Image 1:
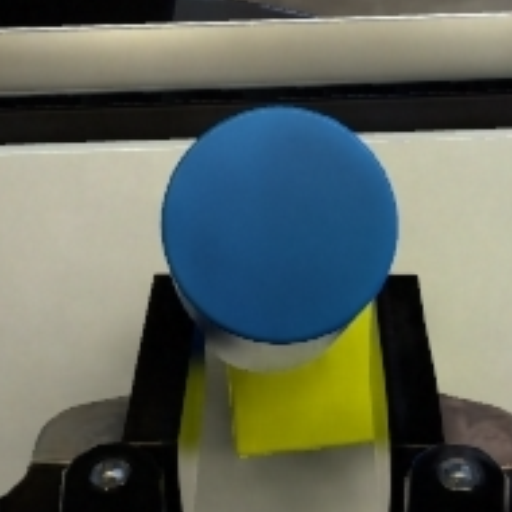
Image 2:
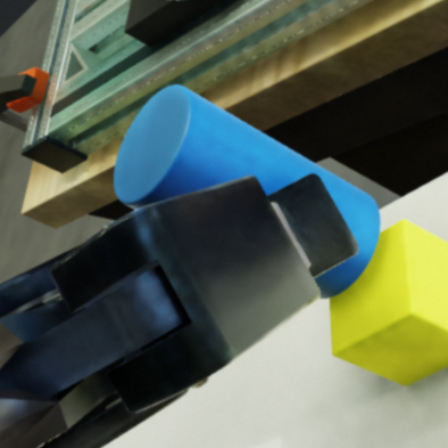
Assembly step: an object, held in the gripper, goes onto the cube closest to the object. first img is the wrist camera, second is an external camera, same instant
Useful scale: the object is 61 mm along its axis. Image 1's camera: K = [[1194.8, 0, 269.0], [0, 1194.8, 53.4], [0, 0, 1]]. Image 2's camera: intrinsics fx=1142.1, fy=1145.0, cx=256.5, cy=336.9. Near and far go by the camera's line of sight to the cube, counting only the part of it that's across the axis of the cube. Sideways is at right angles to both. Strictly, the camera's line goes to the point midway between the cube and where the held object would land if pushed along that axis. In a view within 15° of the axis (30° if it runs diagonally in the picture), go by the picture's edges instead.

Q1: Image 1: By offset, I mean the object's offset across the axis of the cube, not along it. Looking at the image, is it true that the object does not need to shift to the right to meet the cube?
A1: No
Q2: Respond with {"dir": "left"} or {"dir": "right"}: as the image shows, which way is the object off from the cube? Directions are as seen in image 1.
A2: {"dir": "left"}
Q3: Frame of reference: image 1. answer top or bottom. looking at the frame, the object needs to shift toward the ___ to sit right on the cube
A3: bottom
